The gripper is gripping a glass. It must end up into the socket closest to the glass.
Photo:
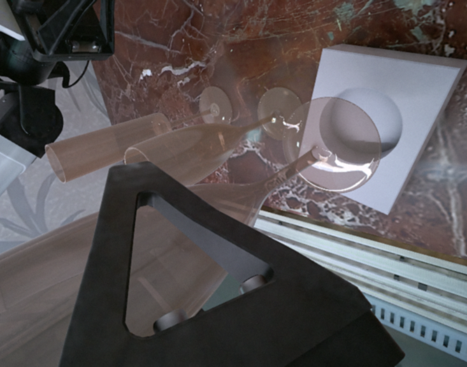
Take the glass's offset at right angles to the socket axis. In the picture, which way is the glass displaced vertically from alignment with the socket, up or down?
Up

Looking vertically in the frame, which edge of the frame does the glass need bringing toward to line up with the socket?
The bottom edge

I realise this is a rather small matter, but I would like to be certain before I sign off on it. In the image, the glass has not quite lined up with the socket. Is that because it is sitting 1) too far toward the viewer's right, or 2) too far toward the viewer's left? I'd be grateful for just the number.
1

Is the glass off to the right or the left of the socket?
It's off to the right.

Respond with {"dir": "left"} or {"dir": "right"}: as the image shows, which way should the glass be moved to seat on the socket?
{"dir": "left"}
